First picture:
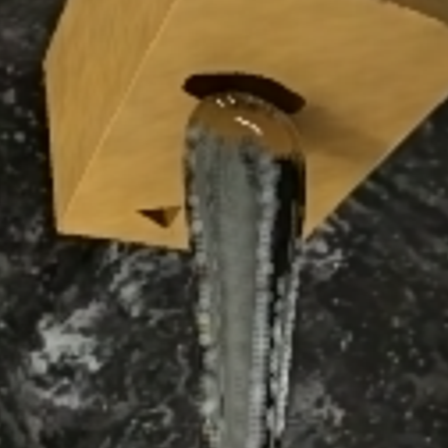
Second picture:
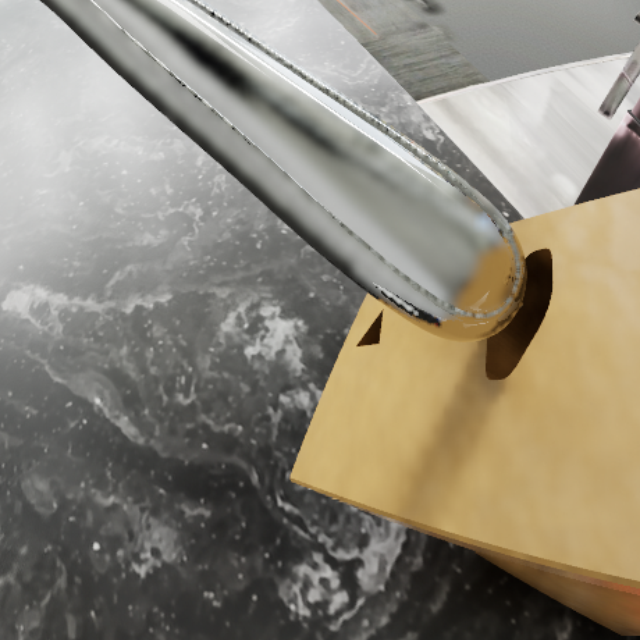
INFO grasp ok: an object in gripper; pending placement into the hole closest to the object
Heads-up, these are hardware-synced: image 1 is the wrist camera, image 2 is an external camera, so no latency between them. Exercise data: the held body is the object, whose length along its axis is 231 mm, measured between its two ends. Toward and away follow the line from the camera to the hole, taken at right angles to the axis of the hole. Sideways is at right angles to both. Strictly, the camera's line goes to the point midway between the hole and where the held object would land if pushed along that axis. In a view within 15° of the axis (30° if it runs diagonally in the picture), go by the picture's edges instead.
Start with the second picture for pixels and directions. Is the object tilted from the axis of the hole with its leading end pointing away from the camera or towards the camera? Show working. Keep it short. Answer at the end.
If it were straight, the object would be seen about 56° from end-on
It's seen about 65° from end-on
Its rear end leans 65 - 56 = 9° away from the camera, so its leading end points towards the camera
Answer: towards
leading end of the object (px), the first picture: [244, 97]
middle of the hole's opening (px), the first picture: [244, 94]
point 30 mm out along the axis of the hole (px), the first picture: [267, 218]
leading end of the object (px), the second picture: [515, 307]
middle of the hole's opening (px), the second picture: [519, 310]
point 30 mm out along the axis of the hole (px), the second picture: [361, 182]
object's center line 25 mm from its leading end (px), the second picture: [378, 202]
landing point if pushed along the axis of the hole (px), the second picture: [519, 309]
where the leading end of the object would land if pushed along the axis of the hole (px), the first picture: [244, 94]
